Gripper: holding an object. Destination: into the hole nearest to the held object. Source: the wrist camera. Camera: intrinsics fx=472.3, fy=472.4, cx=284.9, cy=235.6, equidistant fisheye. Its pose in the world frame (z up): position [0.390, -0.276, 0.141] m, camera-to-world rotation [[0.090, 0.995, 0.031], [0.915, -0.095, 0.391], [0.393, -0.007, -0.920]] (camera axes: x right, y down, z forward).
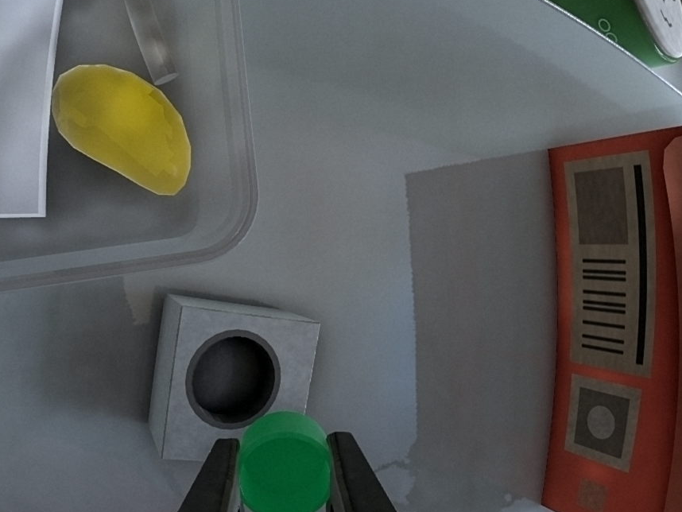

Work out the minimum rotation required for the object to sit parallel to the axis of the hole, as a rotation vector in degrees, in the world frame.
[-22, 2, 0]
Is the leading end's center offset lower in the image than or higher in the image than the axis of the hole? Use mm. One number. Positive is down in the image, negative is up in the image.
11.5
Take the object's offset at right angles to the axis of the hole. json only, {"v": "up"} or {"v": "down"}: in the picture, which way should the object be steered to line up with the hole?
{"v": "up"}
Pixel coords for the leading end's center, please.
[284, 454]
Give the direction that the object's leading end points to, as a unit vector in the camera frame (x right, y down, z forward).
[-0.02, 0.00, 1.00]
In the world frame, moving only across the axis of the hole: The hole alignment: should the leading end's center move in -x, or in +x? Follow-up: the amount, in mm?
-x, 11.9 mm
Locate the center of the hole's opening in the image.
[234, 381]
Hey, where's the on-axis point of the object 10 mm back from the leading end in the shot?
[284, 475]
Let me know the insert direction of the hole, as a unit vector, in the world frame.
[0.00, 0.00, -1.00]
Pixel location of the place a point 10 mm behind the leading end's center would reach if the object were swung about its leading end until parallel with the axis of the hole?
[303, 472]
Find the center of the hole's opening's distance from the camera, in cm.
12.5 cm
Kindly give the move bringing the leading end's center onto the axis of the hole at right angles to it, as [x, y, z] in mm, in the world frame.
[-11.9, -3.0, 0.0]
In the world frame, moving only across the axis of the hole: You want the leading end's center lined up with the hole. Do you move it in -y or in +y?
-y
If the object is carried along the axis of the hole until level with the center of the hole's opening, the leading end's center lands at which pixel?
[250, 419]
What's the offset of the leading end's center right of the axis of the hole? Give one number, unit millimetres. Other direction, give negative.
4.2
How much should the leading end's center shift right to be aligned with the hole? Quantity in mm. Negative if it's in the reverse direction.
-4.2
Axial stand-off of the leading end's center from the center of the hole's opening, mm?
23.2 mm
